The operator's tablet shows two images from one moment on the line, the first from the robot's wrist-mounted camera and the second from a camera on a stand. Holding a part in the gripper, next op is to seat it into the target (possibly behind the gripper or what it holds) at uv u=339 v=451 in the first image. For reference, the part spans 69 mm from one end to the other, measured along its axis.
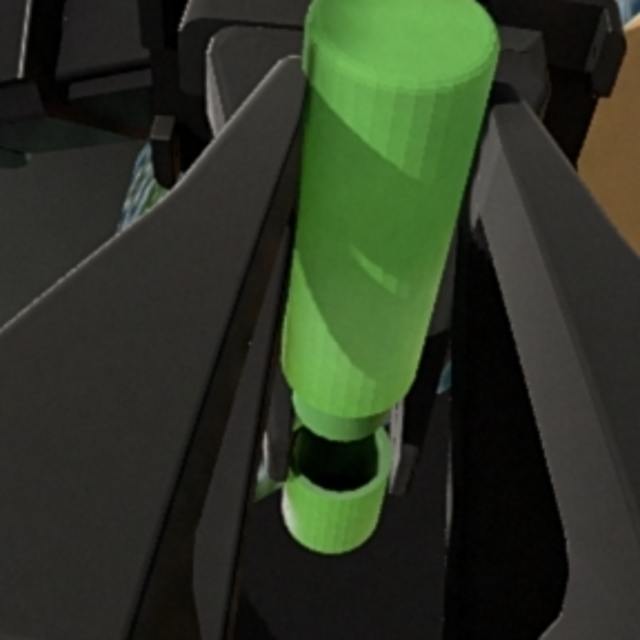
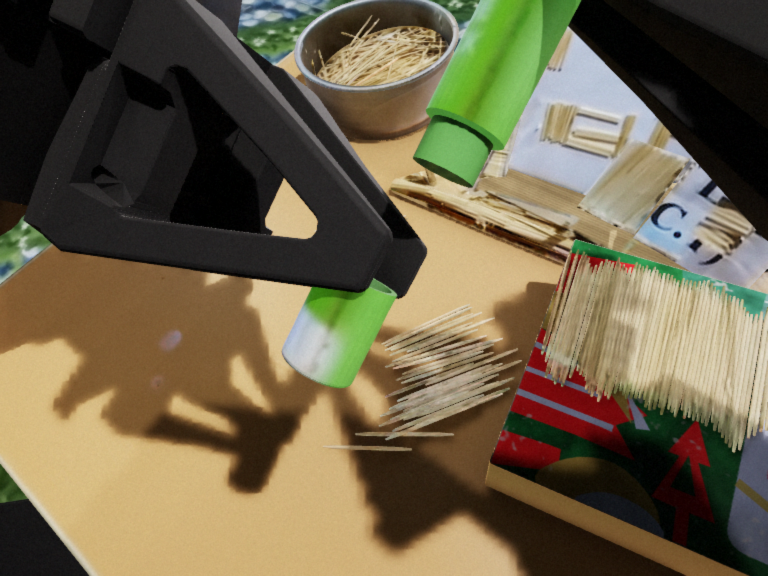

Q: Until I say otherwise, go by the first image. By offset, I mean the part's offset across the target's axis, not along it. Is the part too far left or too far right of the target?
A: left
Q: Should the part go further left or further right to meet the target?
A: right
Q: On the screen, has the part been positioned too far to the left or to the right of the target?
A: It has been positioned too far to the left.
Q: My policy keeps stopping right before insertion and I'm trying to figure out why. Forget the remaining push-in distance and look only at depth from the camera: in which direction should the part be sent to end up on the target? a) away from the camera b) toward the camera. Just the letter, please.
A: a
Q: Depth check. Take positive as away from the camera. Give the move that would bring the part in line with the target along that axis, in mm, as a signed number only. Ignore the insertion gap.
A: +7.1
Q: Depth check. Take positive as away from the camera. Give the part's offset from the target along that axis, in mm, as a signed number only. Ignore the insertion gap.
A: -7.1
